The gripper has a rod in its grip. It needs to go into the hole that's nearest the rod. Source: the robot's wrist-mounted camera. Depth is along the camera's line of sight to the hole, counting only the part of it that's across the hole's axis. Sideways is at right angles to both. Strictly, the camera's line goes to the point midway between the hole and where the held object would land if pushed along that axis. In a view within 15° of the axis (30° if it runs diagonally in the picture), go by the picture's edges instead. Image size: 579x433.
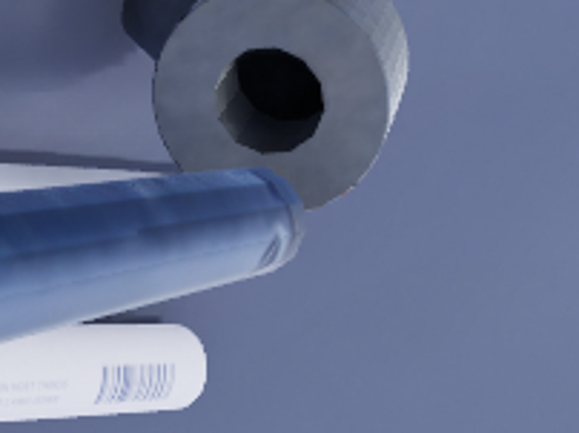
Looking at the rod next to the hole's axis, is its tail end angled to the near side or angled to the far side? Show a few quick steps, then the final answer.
Leading end at (254, 219)
50 mm back along its center line: (105, 246)
If it were straight, that would be at (177, 367)
The difference has a component of 57.4 px to the near side
At about 8.53 px/mm, that's 57.4 / 8.53 = 6.7 mm
Its tail end leans asin(6.7 / 50) = 8° that way, so its leading end points to the far side
Answer: near side
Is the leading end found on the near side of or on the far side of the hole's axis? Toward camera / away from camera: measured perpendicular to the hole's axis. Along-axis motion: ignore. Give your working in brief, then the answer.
Leading end at (254, 219), hole at (268, 101)
Gap along the axis ≈ 21.8 mm
Pushed straight in, it lands at (279, 172)
Its miss has a component of 56.2 px to the far side
Scale that way ≈ 6.63 px/mm
Offset = 56.2 / 6.63 = 8.5 mm
Answer: far side
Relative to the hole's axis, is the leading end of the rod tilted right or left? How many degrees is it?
15 degrees right
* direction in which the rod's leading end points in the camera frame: [0.45, 0.07, 0.89]
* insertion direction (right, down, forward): [0.29, -0.18, 0.94]
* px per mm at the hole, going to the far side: 6.7
